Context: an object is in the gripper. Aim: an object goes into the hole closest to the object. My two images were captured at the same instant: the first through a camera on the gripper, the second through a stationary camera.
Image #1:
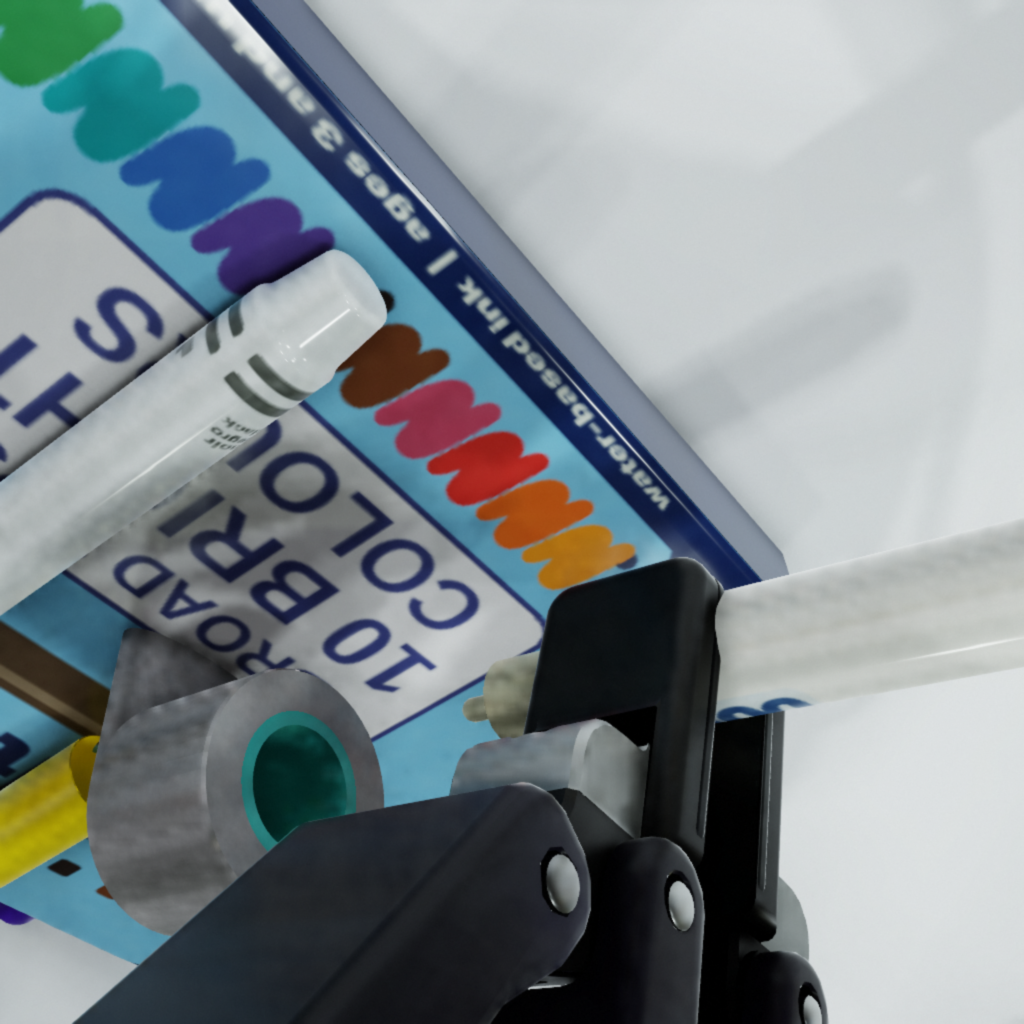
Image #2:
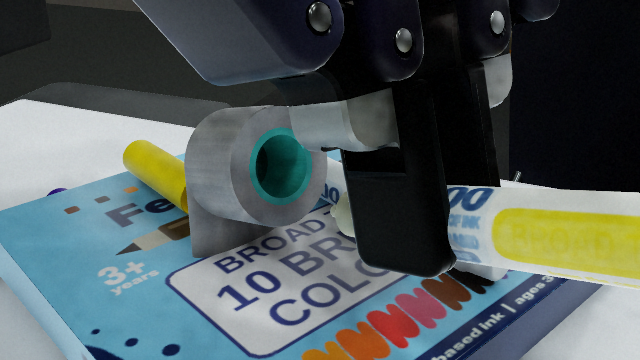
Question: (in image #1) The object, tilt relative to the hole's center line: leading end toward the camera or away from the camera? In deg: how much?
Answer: 1° away
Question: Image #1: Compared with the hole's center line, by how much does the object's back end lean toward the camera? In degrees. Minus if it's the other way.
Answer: +1
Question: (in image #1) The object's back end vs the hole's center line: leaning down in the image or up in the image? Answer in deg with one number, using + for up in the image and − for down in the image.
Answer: -2
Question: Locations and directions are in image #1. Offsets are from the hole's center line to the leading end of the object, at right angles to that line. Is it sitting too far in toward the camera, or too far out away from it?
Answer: Too far out away from it
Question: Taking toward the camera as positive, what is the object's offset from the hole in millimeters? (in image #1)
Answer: -9.3 mm
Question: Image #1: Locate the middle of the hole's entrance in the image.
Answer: (301, 788)
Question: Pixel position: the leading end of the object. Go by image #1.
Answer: (465, 711)
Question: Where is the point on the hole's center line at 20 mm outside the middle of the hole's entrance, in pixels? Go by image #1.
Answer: (407, 762)
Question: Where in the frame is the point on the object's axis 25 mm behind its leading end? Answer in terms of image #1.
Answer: (618, 678)
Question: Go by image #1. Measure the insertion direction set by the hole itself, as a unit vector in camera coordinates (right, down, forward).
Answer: [-0.79, 0.29, 0.54]
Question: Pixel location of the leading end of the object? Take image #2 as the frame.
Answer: (332, 210)
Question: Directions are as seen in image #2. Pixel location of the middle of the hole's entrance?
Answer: (282, 166)
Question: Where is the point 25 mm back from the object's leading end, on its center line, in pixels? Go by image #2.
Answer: (405, 218)
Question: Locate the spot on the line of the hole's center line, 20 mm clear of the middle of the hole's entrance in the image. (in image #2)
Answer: (328, 169)
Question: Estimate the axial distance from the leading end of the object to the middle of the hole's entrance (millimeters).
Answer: 24.2
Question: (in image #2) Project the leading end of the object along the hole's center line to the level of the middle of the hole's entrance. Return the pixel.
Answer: (276, 202)
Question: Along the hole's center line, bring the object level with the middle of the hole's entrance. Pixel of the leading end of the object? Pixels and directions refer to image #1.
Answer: (338, 745)
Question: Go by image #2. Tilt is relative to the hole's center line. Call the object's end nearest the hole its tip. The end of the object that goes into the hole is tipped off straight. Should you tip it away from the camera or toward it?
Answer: toward
